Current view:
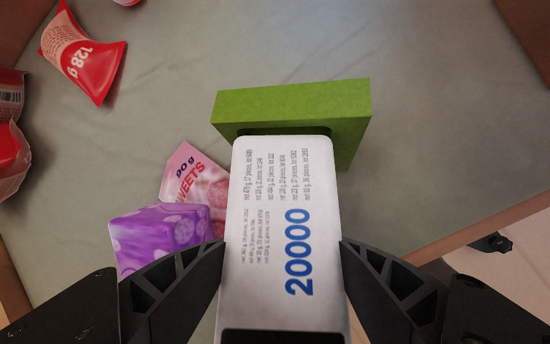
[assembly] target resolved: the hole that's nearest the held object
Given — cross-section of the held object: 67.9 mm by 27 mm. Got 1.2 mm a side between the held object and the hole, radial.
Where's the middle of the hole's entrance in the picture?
(283, 138)

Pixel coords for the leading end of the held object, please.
(282, 140)

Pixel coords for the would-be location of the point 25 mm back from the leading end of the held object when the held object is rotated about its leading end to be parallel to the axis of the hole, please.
(279, 173)

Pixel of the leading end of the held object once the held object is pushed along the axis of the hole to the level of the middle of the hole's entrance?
(282, 135)

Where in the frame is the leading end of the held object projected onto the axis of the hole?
(283, 143)

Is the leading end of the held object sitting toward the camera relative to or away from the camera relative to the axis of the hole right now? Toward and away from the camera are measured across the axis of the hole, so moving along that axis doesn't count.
Toward

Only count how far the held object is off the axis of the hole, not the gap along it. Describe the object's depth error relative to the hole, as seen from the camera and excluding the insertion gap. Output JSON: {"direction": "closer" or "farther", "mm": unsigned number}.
{"direction": "closer", "mm": 3.9}

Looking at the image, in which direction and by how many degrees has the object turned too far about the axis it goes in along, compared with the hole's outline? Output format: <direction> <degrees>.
clockwise 10

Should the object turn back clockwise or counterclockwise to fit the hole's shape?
counterclockwise
